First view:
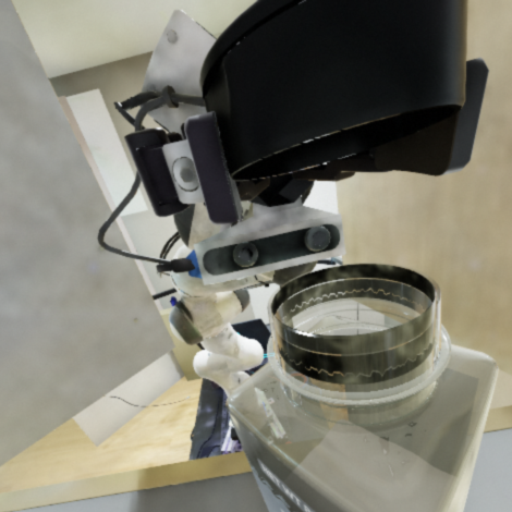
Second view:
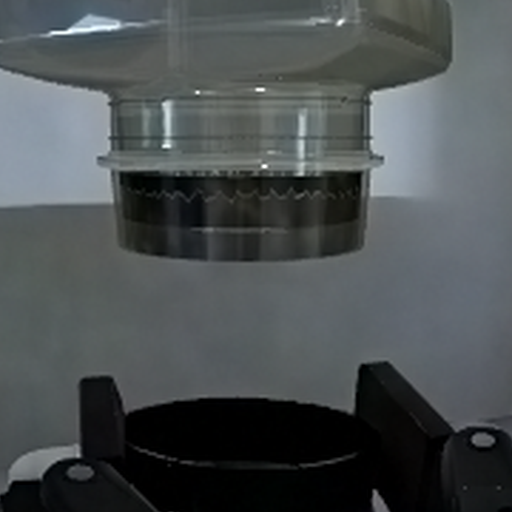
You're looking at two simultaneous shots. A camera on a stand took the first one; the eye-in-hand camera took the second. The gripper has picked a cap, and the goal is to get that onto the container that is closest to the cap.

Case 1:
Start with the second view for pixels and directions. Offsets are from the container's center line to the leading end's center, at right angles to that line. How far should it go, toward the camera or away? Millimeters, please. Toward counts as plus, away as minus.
-5 mm

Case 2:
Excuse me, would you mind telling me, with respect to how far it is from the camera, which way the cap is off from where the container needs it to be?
Too near the camera

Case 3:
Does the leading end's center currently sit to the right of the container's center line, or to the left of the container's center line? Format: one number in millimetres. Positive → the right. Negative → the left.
+2

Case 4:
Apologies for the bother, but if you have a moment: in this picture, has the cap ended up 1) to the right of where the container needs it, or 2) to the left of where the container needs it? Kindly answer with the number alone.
1

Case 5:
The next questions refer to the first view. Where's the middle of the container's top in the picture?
[346, 291]

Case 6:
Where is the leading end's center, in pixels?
[331, 152]

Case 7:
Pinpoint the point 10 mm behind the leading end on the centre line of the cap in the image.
[324, 104]

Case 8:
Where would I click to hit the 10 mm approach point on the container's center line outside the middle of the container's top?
[343, 259]

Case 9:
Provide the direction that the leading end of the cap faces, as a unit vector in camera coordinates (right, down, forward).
[0.24, 0.89, 0.38]

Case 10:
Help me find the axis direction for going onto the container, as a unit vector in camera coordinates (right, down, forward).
[0.20, 0.86, 0.47]

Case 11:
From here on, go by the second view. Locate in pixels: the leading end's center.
[246, 427]

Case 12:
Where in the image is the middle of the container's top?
[240, 242]

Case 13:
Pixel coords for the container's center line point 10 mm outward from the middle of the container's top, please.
[240, 292]

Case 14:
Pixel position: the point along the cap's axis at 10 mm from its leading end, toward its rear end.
[243, 474]

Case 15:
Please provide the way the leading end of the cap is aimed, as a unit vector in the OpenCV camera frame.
[0.00, -1.00, -0.04]

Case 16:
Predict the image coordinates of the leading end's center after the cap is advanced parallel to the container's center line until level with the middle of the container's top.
[250, 246]

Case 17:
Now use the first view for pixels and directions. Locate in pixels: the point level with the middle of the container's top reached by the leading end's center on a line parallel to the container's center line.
[343, 285]

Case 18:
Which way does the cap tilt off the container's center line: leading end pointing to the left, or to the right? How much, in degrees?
Right, 3°

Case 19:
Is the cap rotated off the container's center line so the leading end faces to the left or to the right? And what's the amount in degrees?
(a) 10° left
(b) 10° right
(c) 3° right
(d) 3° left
c
